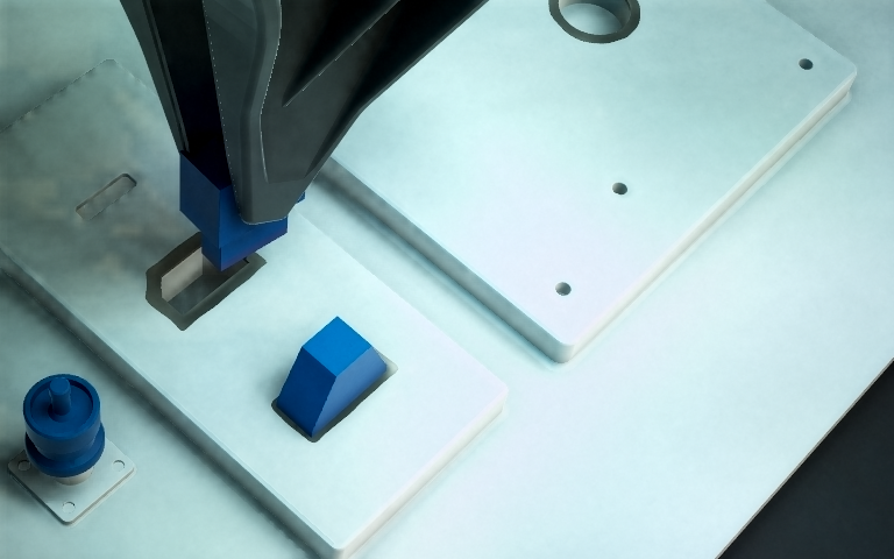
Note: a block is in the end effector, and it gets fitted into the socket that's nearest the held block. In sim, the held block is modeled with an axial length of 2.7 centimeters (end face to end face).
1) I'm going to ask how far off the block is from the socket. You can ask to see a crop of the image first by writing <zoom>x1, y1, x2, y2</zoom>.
<zoom>110, 100, 420, 410</zoom>
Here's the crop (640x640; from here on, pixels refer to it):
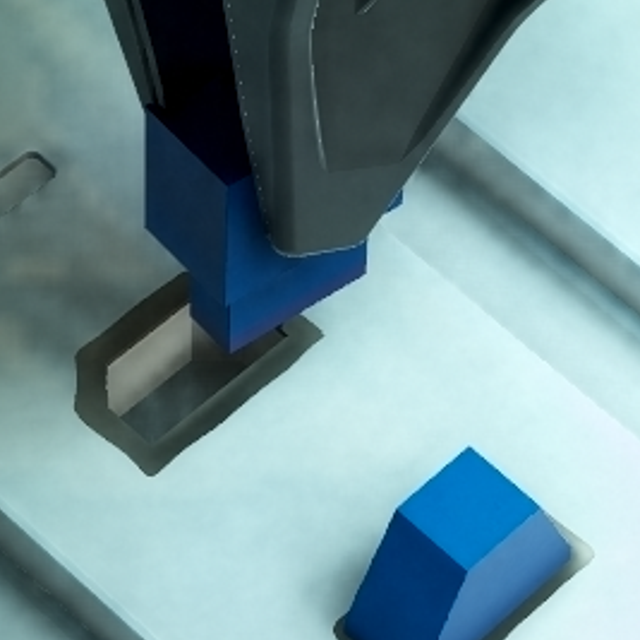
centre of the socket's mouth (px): (185, 358)
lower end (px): (272, 288)
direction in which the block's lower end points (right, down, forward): [-0.11, 0.63, 0.77]
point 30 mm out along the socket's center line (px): (186, 175)
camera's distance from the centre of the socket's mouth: 34.5 cm
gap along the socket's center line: 12 mm
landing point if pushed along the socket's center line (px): (269, 357)
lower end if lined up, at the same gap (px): (185, 289)
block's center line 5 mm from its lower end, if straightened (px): (273, 258)
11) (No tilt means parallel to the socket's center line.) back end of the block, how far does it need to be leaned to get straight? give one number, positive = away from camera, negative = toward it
-5.6°
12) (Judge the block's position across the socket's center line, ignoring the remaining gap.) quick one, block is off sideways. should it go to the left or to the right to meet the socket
to the left
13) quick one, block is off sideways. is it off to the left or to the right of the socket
to the right
